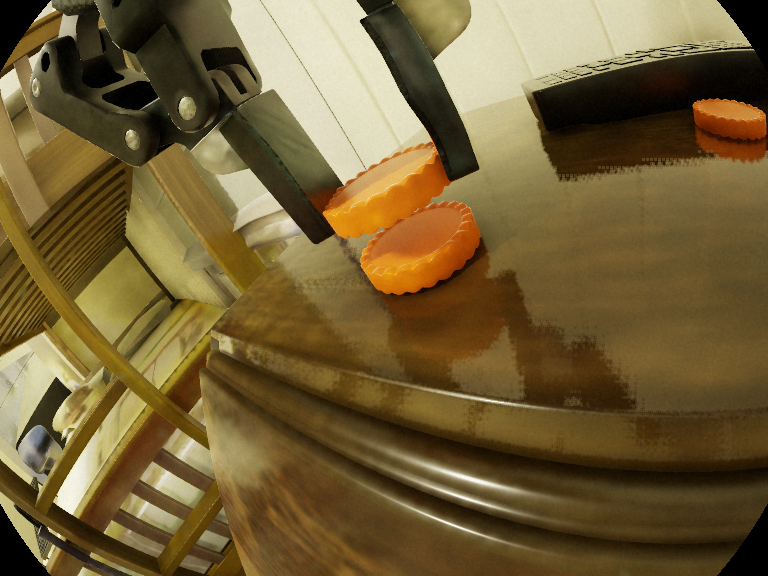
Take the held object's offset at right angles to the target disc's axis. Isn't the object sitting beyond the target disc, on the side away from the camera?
No

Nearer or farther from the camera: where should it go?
farther
